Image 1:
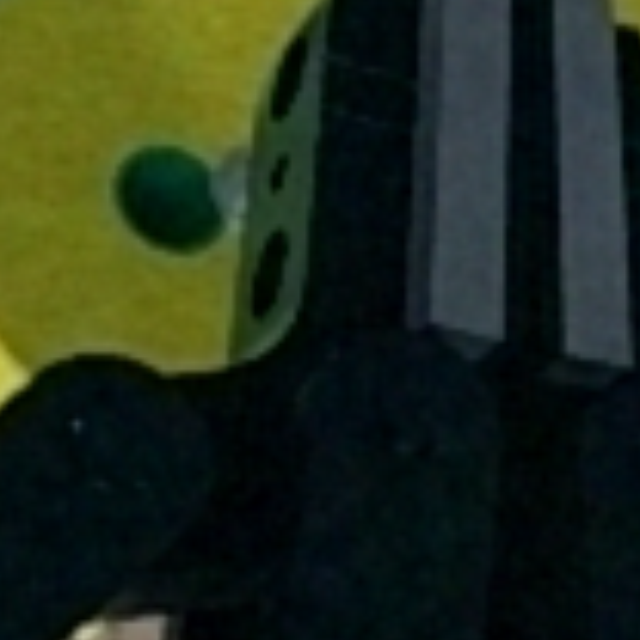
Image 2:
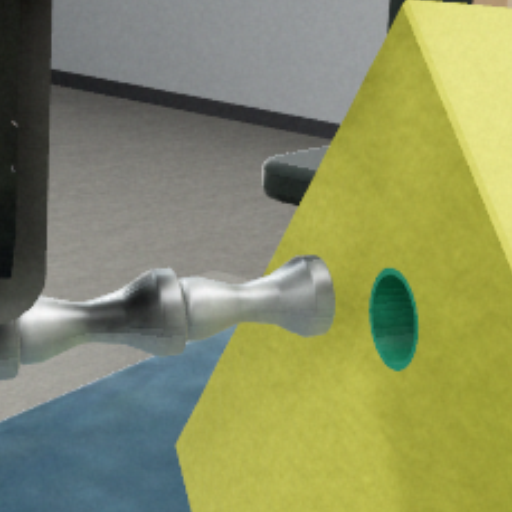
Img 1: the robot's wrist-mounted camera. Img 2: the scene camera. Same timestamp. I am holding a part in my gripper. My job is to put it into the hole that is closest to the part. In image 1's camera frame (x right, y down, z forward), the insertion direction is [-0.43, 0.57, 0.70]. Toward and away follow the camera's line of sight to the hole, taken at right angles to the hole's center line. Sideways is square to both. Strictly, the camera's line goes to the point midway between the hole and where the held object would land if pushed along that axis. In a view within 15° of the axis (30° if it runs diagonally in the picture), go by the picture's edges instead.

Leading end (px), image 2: [320, 294]
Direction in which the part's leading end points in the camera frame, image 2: [0.83, -0.10, 0.55]
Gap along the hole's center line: 6.7 mm
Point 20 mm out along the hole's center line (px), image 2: [230, 335]
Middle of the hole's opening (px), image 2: [392, 319]
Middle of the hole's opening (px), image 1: [171, 199]
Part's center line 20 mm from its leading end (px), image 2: [151, 312]
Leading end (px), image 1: [255, 197]
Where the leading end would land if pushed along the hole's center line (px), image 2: [370, 290]
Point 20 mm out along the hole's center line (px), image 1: [246, 98]
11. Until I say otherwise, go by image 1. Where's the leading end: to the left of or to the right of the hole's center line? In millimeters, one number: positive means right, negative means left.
6.3
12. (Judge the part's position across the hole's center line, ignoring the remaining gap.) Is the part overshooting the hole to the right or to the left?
right
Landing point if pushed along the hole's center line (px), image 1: [230, 228]
